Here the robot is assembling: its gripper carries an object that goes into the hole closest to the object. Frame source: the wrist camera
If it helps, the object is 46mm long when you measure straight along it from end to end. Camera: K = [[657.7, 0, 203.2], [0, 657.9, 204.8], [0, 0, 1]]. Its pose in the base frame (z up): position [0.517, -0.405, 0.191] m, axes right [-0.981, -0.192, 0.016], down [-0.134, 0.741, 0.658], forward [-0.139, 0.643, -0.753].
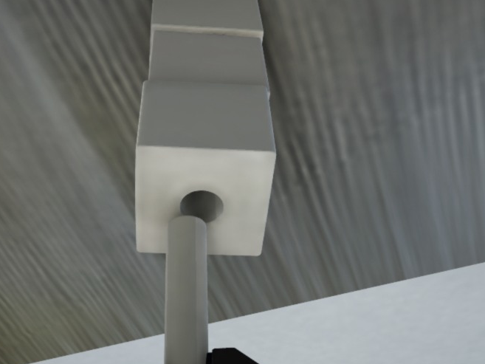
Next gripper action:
Tilt the object's back end 17 degrees nearer to the camera, pivoting on its leading end. Move the object 3.4 mm to the right and 3.0 mm nearer to the camera. Then push it straight in.
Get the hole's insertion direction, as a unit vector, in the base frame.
[0.00, 0.00, -1.00]
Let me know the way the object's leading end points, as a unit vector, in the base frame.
[0.05, -0.28, -0.96]
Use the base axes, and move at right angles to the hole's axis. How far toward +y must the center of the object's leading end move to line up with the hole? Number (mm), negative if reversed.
-3.6
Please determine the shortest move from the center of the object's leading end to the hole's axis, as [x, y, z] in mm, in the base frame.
[-2.8, -3.6, 0.0]
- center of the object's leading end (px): [186, 224]
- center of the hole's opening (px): [201, 207]
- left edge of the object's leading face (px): [166, 224]
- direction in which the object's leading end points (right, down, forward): [-0.01, -0.85, 0.53]
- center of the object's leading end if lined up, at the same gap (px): [201, 214]
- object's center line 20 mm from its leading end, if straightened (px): [185, 294]
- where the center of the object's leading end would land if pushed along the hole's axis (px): [186, 218]
